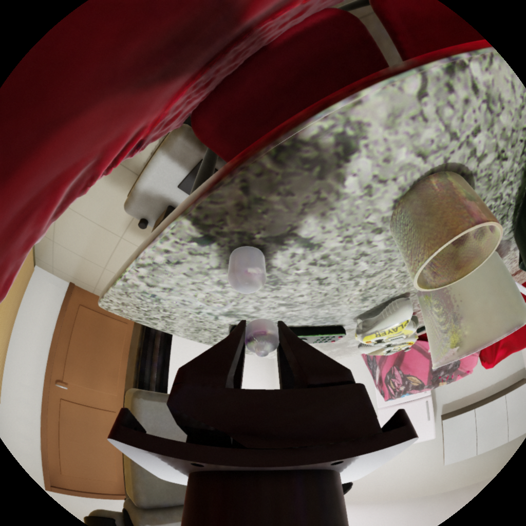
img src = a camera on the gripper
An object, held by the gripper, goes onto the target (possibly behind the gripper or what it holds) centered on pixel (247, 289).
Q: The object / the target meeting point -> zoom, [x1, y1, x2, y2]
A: [190, 250, 330, 390]
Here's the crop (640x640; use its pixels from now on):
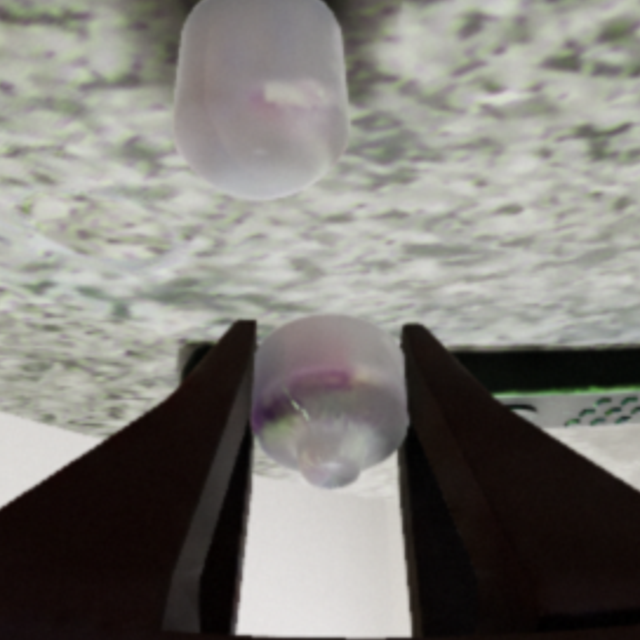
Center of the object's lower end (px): (328, 366)
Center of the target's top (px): (260, 180)
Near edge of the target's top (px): (259, 153)
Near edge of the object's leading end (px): (329, 309)
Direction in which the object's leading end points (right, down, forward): [-0.02, -0.46, 0.89]
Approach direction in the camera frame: [-0.04, -0.82, 0.58]
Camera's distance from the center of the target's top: 16.1 cm
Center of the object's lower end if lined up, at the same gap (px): (261, 365)
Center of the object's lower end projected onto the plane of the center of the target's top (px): (322, 182)
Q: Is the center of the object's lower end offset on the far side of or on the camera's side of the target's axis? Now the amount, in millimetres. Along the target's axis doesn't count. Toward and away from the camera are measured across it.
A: Far side, 1.0 mm
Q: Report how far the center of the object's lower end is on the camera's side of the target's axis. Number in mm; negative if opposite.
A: -1.0
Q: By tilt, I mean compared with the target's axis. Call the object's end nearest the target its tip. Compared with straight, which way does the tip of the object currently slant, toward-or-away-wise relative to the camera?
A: Away from the camera
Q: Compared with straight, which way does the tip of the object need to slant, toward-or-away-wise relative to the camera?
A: Toward the camera
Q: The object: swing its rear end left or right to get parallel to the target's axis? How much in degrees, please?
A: Right, 1°
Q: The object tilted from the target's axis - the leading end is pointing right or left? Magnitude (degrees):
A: Right, 1°
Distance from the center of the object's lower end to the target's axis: 9.9 mm
